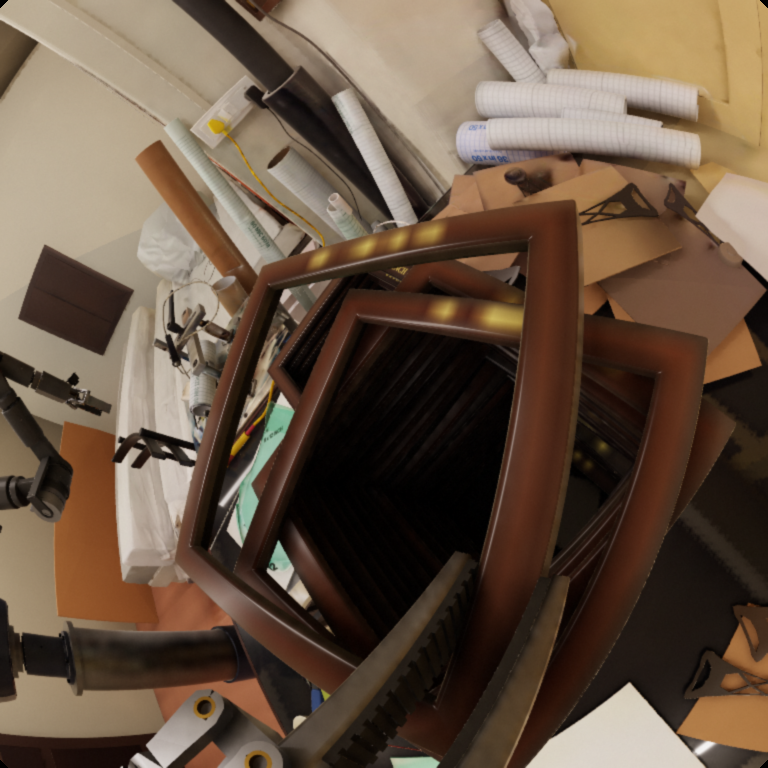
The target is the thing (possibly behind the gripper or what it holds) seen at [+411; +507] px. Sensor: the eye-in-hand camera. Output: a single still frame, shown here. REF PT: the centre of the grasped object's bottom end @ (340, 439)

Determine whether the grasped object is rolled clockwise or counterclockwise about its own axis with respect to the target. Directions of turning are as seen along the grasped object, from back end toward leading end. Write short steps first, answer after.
Across its leading end, its midline runs from (291, 642) to (392, 250)
Matched to the target, that would run from (266, 621) to (422, 247)
So it's rolled about 11° counterclockwise
Answer: counterclockwise
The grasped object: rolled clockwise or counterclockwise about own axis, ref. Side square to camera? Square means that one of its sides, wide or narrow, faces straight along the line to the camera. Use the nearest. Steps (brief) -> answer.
Across its leading end, its midline runs from (291, 642) to (392, 250)
Square to the camera, that would run from (277, 631) to (407, 248)
So it's rolled about 6° counterclockwise
Answer: counterclockwise
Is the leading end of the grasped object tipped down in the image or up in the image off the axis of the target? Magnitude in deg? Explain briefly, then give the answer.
Leading end at (340, 439)
10 mm back along its center line: (323, 433)
If it were straight, that would be at (323, 433)
The difference has a component of 0.1 px down in the image
At about 2.6 px/mm, that's 0.1 / 2.6 = 0.0 mm
Its back end leans asin(0.0 / 10) = 0° that way
Answer: 0°
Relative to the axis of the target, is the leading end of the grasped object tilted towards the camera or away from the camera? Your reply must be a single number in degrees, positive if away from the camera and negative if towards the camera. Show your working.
If it were straight, the grasped object would be seen about 44° from end-on
It's seen about 43° from end-on
Its back end leans 44 - 43 = 1° towards the camera, so its leading end points away from the camera
Answer: 1
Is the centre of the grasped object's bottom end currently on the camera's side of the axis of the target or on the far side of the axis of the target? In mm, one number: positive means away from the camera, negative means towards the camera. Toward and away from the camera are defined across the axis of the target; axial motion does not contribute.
30.0
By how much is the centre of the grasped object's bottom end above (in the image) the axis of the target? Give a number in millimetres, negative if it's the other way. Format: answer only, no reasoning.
19.4
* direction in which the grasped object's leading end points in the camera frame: [0.55, 0.33, 0.76]
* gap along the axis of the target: 16.0 mm
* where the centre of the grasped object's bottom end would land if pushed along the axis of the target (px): (364, 447)
